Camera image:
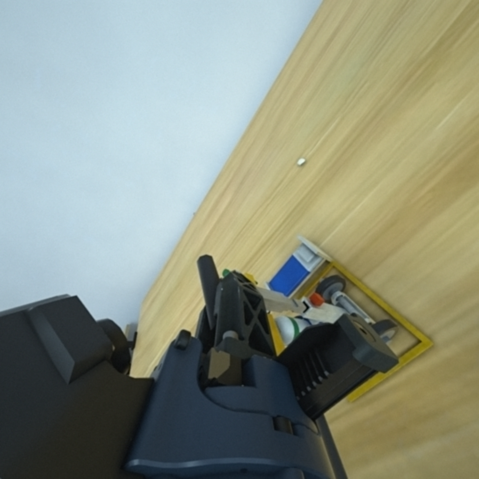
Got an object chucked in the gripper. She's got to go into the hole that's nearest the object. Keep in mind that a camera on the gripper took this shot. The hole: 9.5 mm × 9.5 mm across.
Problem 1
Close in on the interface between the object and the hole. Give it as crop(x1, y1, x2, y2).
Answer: crop(250, 250, 350, 350)
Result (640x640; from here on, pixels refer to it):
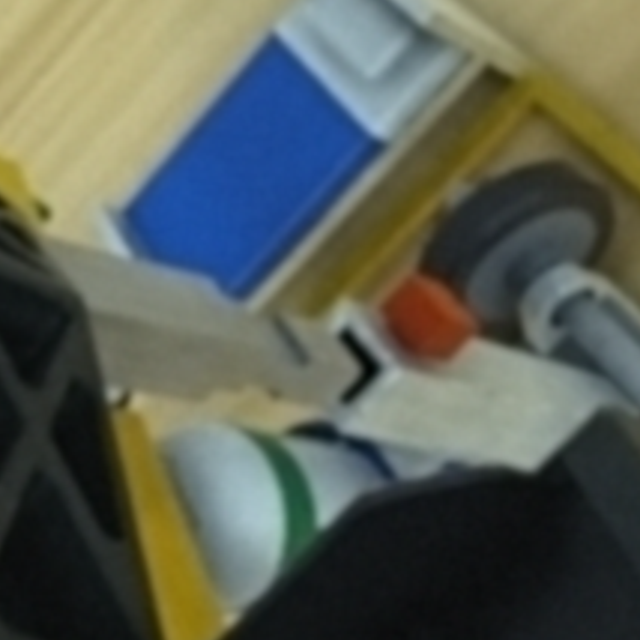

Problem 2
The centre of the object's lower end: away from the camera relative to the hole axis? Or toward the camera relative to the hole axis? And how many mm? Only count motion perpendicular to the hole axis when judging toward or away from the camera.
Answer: toward, 8 mm

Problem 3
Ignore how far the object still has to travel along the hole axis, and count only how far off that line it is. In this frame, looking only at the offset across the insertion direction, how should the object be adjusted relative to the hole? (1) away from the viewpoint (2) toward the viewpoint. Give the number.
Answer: 1

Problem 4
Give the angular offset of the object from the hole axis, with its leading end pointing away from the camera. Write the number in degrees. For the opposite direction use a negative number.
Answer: 0

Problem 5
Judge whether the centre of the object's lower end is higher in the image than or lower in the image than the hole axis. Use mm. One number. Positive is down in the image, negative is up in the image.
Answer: 1

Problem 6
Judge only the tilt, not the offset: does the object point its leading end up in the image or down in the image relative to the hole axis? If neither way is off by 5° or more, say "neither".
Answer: neither

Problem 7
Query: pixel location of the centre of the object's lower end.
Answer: [337, 368]

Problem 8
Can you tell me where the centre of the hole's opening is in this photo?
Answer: [341, 364]

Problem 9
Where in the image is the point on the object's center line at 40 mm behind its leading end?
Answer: [160, 330]

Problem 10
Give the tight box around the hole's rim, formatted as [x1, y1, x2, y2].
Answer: [304, 318, 381, 411]

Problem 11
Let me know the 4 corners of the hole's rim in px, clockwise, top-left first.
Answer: [342, 318], [381, 368], [340, 411], [304, 360]

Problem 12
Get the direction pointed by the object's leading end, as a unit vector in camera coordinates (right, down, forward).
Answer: [0.78, 0.33, 0.52]

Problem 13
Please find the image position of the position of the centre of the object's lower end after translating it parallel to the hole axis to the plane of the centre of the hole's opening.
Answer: [385, 380]
